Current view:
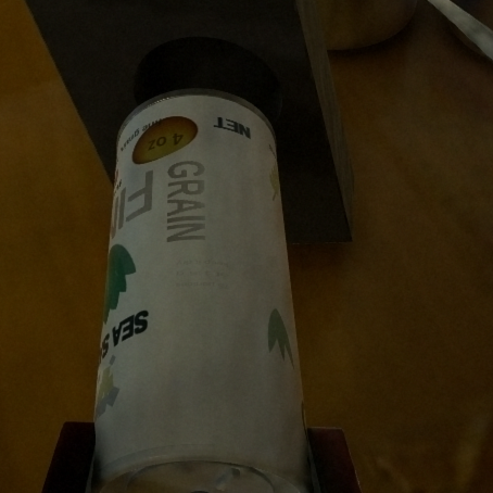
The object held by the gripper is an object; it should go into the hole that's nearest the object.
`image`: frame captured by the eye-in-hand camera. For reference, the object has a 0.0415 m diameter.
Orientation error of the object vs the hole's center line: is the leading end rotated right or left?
left

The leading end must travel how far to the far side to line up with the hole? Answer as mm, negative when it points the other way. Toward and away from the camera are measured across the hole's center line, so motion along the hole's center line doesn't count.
1.8

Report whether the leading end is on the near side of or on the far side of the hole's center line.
near side

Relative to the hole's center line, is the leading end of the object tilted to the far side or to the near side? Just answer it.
far side

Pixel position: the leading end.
(196,146)

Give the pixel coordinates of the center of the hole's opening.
(206,96)

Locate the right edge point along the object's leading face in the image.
(274,155)

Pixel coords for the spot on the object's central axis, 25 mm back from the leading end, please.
(197,221)

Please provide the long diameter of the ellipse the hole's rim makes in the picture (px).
151

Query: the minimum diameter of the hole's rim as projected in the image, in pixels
109

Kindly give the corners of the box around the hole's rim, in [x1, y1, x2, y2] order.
[133, 37, 282, 148]

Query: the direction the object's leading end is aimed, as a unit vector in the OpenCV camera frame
[0.03, -0.65, 0.76]

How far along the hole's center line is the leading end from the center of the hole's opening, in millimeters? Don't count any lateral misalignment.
21.6 mm

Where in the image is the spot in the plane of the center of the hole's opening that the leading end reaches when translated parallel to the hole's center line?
(208,91)

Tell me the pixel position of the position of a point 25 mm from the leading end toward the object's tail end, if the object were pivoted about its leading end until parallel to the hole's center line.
(179,221)

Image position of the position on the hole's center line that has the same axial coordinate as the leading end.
(194,151)

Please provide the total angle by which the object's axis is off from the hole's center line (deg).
9.5
